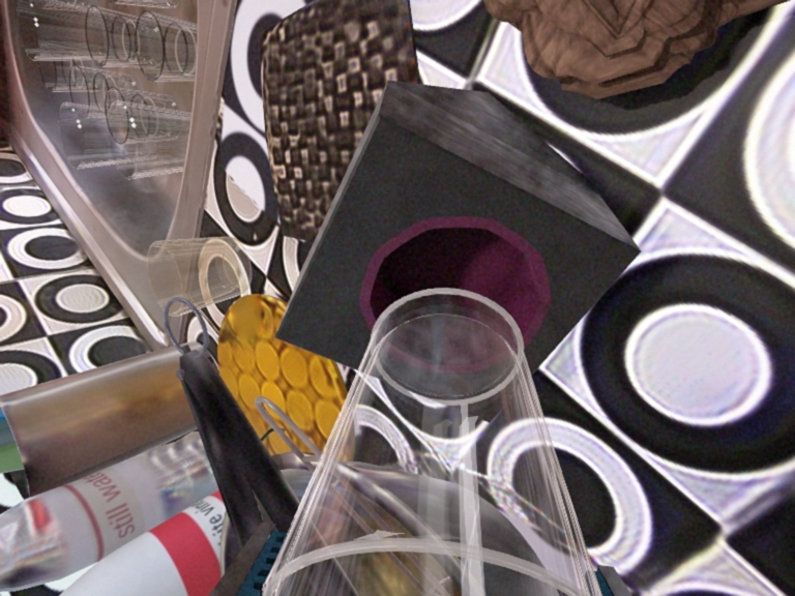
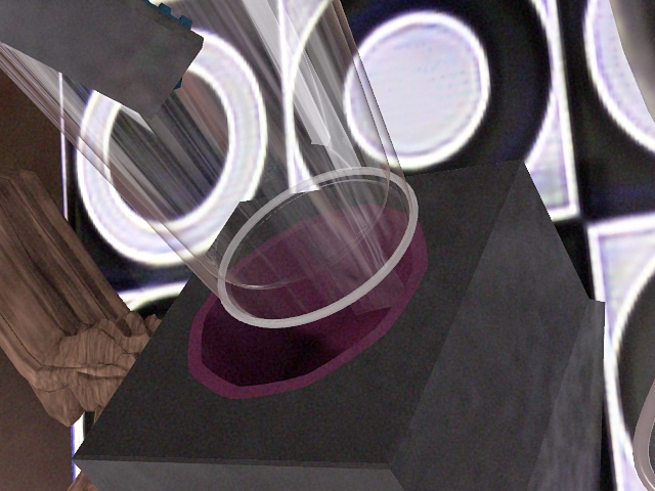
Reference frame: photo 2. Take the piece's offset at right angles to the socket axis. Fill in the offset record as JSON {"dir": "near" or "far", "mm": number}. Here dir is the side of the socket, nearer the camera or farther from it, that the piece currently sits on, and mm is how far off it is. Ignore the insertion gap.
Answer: {"dir": "near", "mm": 6}
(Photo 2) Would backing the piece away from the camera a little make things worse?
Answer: No
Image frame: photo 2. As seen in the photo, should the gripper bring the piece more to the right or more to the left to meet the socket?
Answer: It should bring it more to the left.
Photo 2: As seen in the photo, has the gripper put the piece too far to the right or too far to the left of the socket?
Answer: It has put it too far to the right.
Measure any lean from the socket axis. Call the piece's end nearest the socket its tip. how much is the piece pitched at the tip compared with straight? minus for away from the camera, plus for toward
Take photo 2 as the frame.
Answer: -4°
